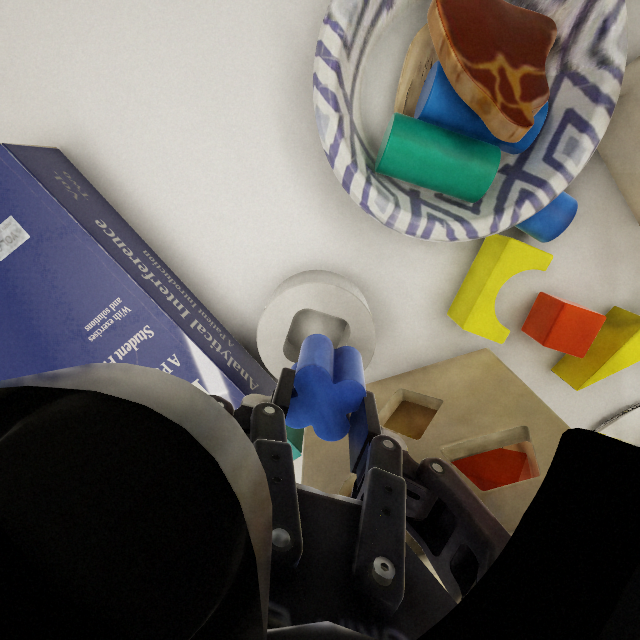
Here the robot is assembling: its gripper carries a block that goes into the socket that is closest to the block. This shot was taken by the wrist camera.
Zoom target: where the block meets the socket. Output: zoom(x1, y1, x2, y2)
zoom(240, 260, 410, 430)
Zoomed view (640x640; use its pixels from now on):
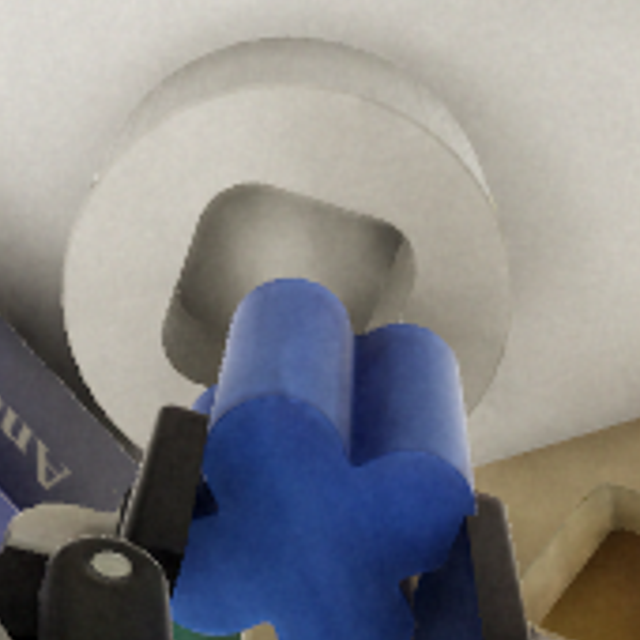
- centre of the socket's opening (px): (287, 303)
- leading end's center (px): (320, 403)
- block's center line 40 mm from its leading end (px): (311, 546)
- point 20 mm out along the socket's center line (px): (285, 355)
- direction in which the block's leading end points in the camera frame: [0.04, -0.33, 0.94]
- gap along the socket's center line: 19 mm
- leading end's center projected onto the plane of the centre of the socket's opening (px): (319, 350)
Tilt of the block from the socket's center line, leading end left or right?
right
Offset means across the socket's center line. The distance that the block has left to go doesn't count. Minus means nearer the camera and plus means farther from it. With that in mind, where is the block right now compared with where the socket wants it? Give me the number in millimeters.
+8 mm
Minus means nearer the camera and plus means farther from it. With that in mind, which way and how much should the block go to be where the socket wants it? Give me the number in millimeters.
-8 mm
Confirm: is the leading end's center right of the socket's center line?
yes
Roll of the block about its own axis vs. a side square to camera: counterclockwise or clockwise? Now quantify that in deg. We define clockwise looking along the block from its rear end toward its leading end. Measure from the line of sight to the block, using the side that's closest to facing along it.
clockwise, 21 degrees
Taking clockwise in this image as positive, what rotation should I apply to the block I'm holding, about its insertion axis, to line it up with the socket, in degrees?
-5°
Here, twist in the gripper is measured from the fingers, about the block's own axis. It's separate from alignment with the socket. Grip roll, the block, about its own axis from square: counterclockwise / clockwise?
clockwise
